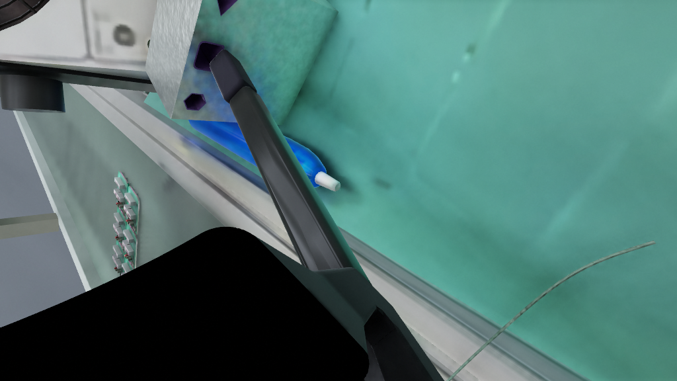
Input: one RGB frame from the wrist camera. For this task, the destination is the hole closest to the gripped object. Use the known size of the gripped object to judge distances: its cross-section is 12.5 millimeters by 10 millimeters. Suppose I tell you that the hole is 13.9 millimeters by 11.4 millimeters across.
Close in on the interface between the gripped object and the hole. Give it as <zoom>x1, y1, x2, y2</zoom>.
<zoom>170, 20, 280, 130</zoom>
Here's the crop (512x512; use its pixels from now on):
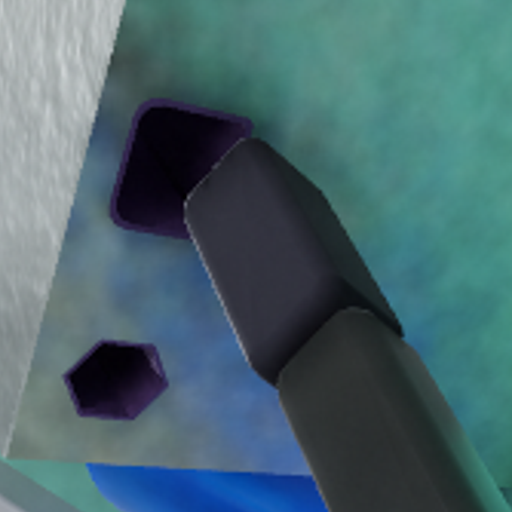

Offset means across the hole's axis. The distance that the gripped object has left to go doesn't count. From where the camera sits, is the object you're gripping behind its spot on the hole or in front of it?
Behind

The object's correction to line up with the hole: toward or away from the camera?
Toward

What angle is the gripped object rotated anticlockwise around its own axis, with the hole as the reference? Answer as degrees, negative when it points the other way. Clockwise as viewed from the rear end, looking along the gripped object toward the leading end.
-25

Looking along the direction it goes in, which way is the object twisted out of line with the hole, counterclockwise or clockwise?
It's twisted 25° clockwise out of line.

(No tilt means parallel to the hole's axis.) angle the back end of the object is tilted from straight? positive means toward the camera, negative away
+14°

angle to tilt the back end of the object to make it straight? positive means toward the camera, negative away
-14°
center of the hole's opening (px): [179, 172]
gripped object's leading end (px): [246, 195]
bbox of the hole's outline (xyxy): [111, 101, 247, 237]
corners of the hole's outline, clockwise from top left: [144, 101], [247, 125], [211, 237], [111, 220]
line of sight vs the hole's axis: 36°
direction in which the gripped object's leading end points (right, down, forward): [-0.43, -0.65, 0.63]
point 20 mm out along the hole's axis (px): [253, 281]
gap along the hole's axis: 3.6 mm
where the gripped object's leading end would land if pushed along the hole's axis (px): [233, 176]
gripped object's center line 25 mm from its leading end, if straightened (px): [343, 332]
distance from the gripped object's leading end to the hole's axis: 6.0 mm
